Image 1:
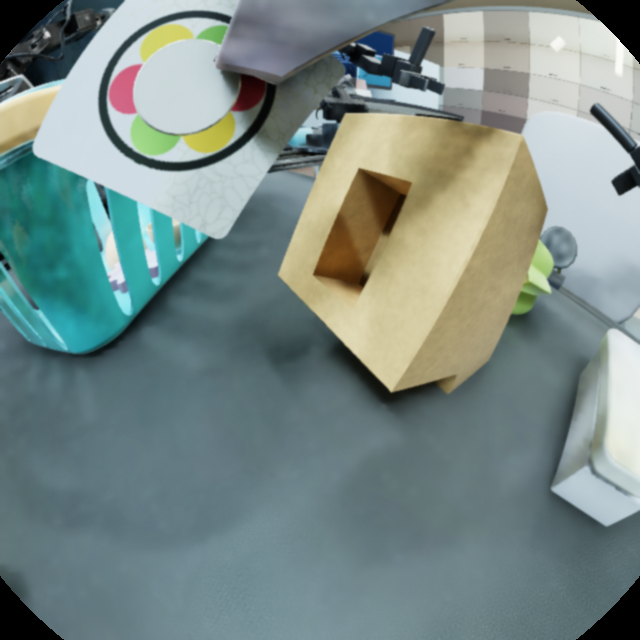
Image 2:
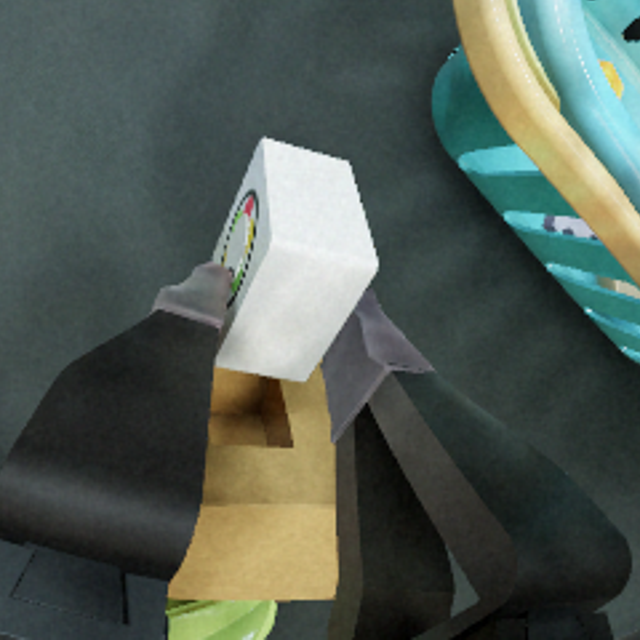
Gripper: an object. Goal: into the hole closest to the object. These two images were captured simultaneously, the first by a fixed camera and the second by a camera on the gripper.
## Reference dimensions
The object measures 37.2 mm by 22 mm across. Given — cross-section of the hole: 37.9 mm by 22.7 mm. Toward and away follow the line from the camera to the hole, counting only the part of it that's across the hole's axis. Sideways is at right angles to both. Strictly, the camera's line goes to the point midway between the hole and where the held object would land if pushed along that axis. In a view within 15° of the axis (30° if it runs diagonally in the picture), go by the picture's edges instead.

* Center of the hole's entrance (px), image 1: (356, 233)
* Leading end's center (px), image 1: (268, 148)
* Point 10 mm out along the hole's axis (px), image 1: (330, 223)
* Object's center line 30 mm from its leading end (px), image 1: (137, 73)
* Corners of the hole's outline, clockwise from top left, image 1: (358, 167), (413, 182), (353, 310), (311, 274)
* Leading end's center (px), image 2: (254, 316)
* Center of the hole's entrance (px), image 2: (245, 399)
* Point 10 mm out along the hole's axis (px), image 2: (252, 372)
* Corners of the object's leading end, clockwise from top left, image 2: (212, 254), (290, 273), (303, 385), (210, 368)
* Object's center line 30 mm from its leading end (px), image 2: (302, 222)
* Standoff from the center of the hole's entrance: 35.9 mm
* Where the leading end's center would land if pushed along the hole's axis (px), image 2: (229, 425)
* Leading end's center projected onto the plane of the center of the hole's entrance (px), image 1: (385, 203)

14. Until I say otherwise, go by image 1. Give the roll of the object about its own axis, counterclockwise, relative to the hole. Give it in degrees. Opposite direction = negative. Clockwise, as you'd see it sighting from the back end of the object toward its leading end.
-0.8

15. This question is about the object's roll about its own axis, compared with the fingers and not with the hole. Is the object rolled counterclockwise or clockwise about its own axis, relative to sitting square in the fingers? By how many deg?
Counterclockwise, 5.0°

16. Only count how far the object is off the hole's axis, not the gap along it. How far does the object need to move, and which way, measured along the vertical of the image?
11.2 mm toward the bottom

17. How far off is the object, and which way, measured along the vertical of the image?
11.2 mm toward the top

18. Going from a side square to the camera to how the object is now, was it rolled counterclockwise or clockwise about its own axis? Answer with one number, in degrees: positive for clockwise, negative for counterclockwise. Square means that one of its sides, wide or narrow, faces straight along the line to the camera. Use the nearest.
-9.0

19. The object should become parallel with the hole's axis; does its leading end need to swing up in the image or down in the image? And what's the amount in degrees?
Up, 13.8°

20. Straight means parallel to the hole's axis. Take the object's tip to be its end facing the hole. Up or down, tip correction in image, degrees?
Up 13.8°

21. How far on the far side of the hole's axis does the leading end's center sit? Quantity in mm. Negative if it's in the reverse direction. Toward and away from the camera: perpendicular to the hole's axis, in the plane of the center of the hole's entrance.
-5.4

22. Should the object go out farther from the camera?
Yes

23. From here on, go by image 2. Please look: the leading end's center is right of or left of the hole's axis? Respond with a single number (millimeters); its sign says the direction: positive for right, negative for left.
-2.6
